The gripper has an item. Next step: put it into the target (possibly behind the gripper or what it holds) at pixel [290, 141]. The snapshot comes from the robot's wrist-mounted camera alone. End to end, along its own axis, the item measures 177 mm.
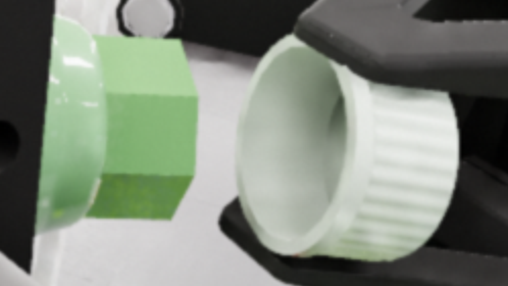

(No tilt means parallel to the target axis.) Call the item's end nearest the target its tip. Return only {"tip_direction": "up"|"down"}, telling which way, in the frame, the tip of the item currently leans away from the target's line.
{"tip_direction": "up"}
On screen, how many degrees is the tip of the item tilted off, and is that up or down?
4.7°, up
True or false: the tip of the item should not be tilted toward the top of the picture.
True
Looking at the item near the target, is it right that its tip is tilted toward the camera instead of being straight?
Yes
